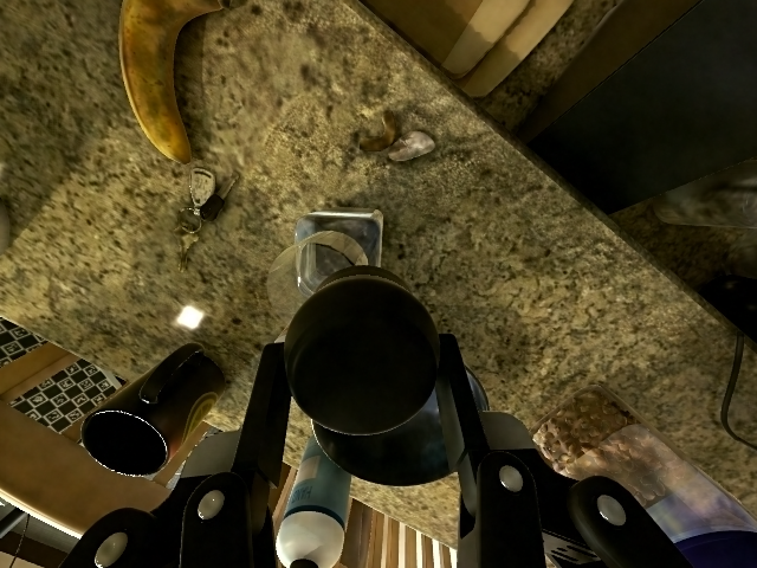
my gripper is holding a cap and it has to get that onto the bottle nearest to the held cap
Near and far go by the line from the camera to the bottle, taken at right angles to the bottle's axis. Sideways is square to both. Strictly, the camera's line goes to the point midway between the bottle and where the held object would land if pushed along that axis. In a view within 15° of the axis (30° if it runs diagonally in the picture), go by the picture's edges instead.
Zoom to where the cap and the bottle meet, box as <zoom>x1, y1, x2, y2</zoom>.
<zoom>240, 170, 520, 450</zoom>
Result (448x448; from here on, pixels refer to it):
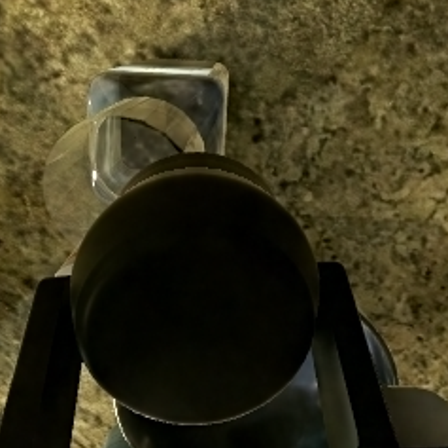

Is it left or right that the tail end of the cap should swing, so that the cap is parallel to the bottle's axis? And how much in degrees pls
Left, 4.1°

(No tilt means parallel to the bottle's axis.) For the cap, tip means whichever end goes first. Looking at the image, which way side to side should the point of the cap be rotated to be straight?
Right

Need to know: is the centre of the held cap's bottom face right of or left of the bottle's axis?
Right

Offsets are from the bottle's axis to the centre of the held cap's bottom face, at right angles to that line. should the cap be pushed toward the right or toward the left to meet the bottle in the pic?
toward the left

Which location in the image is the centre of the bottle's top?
[118, 194]

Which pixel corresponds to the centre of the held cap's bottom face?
[197, 236]

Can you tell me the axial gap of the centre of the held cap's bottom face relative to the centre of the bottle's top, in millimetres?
5.7 mm

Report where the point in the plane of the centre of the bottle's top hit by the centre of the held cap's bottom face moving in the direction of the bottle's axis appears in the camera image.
[198, 227]

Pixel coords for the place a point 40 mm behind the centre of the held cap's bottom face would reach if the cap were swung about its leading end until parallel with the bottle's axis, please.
[180, 328]
